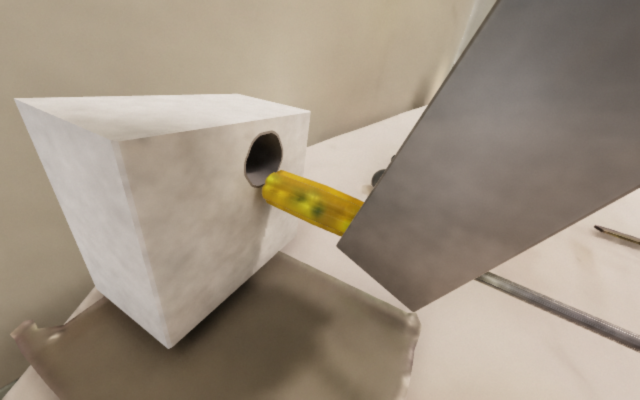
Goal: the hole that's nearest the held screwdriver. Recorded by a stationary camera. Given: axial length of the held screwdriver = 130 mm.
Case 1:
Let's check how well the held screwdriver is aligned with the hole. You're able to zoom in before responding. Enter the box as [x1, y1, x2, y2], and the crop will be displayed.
[190, 100, 370, 280]
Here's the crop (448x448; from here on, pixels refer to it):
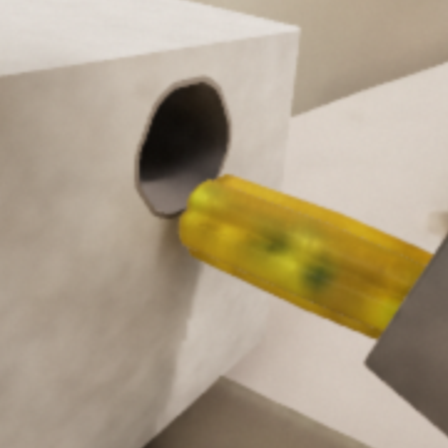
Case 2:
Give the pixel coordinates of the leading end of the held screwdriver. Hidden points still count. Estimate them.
[204, 214]
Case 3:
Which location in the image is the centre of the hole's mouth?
[187, 152]
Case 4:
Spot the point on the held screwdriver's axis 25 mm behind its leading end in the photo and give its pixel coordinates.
[358, 280]
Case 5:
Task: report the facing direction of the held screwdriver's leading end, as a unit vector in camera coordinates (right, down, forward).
[-0.82, -0.34, 0.47]
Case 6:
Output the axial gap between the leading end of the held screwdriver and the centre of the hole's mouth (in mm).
2.5 mm
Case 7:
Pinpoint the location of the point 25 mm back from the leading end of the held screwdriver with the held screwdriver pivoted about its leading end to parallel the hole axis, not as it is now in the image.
[368, 278]
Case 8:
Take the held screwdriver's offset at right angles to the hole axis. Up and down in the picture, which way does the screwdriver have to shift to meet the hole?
Up
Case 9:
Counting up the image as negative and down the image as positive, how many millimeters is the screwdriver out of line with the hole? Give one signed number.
+7.1 mm
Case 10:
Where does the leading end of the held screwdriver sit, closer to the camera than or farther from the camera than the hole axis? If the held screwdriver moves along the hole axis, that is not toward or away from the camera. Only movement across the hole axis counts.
farther
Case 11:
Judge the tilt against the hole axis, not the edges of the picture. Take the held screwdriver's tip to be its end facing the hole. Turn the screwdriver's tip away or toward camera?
toward
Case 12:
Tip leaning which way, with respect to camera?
Away from the camera.
